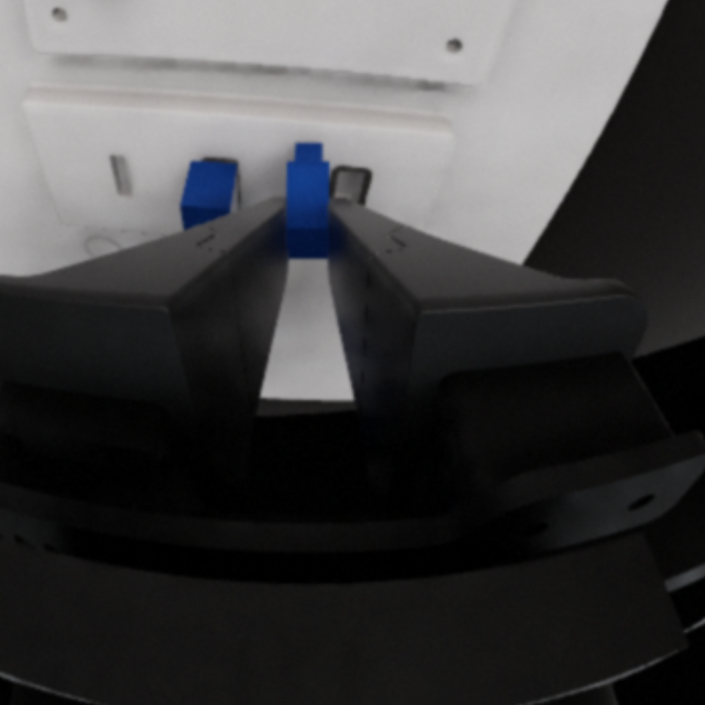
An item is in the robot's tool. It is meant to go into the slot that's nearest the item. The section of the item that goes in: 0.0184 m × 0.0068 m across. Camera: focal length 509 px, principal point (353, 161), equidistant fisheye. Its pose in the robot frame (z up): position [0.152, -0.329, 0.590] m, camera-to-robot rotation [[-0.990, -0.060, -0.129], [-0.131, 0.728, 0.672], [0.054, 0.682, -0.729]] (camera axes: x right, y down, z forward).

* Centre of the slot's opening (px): (347, 196)

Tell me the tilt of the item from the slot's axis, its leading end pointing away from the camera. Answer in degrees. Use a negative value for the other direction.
+7

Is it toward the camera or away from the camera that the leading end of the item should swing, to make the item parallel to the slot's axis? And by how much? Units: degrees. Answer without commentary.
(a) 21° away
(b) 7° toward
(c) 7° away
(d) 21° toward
b
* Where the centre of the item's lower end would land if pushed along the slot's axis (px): (309, 164)
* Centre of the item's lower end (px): (309, 171)

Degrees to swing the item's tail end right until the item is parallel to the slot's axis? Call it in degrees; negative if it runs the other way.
0
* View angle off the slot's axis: 47°

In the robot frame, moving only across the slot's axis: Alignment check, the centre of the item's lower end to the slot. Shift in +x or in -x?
-x

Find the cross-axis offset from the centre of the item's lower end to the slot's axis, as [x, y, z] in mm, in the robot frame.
[-11.5, 11.4, 0.0]

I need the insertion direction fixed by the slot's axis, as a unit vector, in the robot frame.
[0.00, 0.00, -1.00]
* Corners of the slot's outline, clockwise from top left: (338, 170), (366, 172), (354, 219), (329, 218)

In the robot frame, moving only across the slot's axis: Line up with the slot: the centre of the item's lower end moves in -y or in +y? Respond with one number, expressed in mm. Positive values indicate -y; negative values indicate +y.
-11.4

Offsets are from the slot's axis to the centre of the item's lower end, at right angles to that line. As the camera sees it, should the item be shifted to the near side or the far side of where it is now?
the far side
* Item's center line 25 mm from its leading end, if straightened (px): (308, 248)
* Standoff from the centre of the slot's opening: 2.6 mm
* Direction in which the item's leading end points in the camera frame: [-0.05, -0.59, 0.81]
